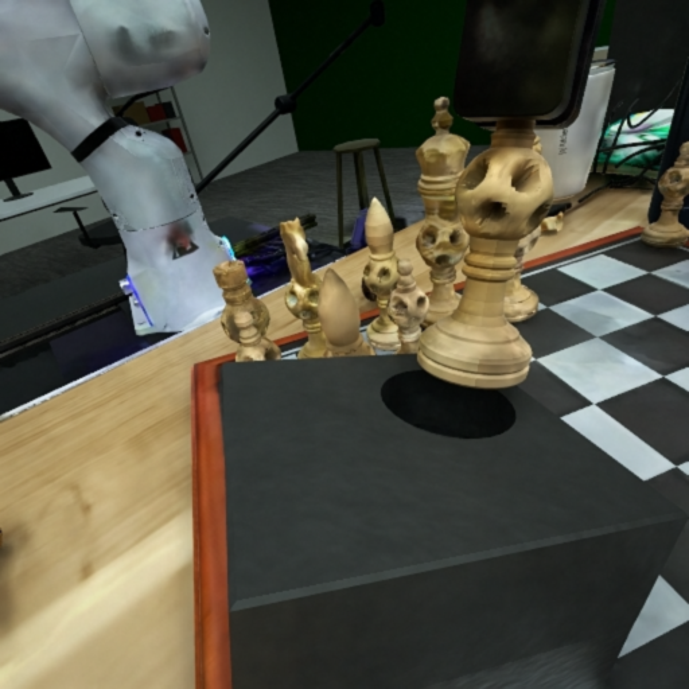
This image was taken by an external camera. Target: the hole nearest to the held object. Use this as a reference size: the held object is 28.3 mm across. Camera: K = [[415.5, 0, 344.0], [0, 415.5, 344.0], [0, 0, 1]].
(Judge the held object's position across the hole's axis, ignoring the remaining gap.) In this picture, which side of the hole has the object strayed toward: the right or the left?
It has strayed toward the right.
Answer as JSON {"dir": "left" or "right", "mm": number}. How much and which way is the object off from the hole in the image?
{"dir": "right", "mm": 4.2}
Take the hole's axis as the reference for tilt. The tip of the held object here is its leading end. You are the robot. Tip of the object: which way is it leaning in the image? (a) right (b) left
a
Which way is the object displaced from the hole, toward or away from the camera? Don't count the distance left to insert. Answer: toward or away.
away
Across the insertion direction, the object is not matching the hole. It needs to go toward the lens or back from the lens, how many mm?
Toward the lens, 8.9 mm.
